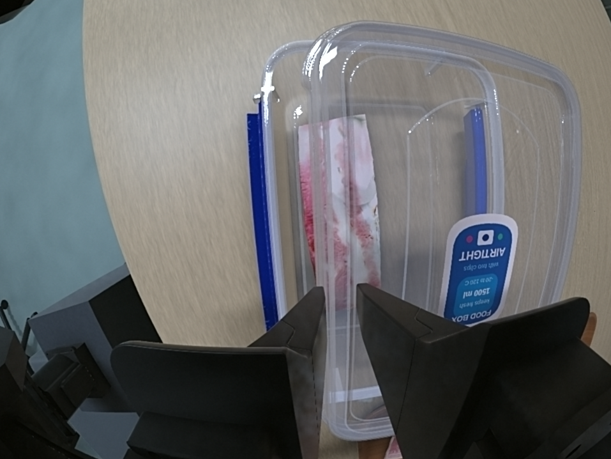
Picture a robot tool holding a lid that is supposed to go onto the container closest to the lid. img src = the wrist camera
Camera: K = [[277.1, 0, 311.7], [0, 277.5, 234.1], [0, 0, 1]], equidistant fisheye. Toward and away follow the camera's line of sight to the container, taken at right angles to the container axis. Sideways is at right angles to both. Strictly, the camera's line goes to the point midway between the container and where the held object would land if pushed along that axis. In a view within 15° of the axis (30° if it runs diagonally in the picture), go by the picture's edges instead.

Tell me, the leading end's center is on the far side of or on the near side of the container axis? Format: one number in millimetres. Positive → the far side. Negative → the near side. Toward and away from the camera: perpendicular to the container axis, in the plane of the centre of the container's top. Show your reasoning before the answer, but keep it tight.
Leading end at (462, 267), container at (407, 238)
Gap along the axis ≈ 18.7 mm
Pushed straight on, it lands at (443, 257)
Its miss has a component of 40.8 px to the far side
Scale that way ≈ 1.63 px/mm
Offset = 40.8 / 1.63 = 25.0 mm
Answer: 25.0
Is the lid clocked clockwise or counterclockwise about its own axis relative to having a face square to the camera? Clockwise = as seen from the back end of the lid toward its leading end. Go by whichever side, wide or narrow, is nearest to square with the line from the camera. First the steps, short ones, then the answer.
Across its leading end, its midline runs from (428, 411) to (461, 42)
Square to the camera, that would run from (340, 409) to (550, 99)
So it's rolled about 34° counterclockwise
Answer: Counterclockwise
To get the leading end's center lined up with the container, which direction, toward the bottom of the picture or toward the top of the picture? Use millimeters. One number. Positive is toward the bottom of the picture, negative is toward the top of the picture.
-0.1
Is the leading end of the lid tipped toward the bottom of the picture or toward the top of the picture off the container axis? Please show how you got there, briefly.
Leading end at (462, 267)
10 mm back along its center line: (473, 275)
If it were straight, that would be at (474, 273)
The difference has a component of 2.1 px toward the bottom of the picture
At about 2.25 px/mm, that's 2.1 / 2.25 = 0.9 mm
Its back end leans asin(0.9 / 10) = 5° that way, so its leading end points toward the top of the picture
Answer: Up
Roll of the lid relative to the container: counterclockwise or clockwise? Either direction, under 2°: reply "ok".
ok
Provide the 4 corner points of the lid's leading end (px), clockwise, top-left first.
(298, 28), (559, 73), (511, 385), (319, 427)
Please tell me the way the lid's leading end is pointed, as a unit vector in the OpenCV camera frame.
[-0.03, -0.26, 0.96]
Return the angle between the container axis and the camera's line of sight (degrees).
26°
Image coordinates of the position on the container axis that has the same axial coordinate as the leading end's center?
(423, 246)
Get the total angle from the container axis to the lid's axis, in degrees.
5°
